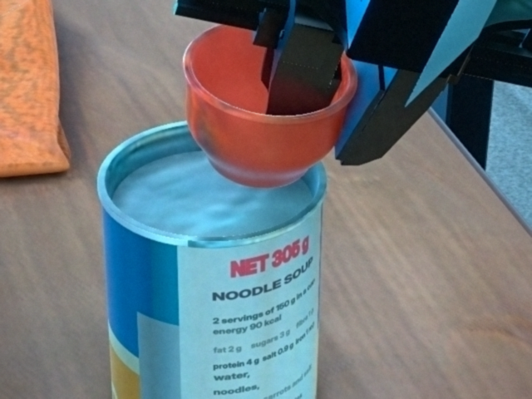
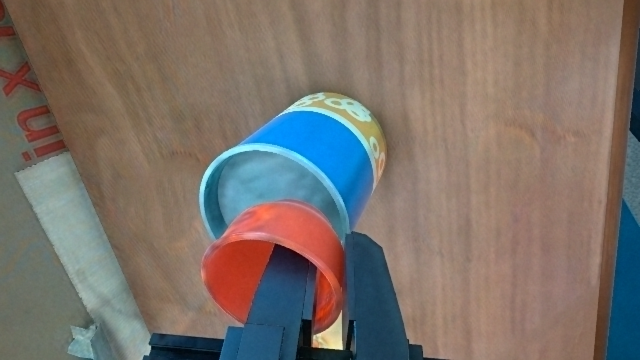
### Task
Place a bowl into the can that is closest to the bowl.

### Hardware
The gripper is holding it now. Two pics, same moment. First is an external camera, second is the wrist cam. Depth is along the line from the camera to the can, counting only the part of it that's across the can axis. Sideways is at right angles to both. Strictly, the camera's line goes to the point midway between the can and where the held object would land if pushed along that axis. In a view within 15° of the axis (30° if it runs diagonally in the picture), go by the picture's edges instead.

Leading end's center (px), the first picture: (257, 159)
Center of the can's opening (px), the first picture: (212, 175)
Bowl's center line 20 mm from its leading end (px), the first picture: (265, 102)
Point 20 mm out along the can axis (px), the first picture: (211, 113)
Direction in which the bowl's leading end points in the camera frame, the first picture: [-0.12, 0.77, 0.63]
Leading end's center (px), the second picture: (296, 227)
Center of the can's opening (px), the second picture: (269, 221)
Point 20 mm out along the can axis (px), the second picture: (245, 249)
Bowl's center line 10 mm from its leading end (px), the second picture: (289, 245)
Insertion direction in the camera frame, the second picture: [0.33, -0.43, 0.84]
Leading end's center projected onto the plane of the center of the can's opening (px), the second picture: (300, 223)
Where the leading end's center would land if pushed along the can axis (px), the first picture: (257, 169)
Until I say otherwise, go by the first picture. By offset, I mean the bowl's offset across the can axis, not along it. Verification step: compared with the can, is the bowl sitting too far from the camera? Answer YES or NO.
YES
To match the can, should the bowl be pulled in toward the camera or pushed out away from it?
Pulled in
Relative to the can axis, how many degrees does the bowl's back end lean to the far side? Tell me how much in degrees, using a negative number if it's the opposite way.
-7
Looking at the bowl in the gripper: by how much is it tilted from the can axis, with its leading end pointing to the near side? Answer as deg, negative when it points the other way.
-7
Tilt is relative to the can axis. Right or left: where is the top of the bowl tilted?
right
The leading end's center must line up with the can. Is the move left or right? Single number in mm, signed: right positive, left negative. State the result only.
-12.6
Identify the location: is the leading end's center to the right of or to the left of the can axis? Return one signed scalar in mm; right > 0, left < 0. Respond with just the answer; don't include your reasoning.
12.6
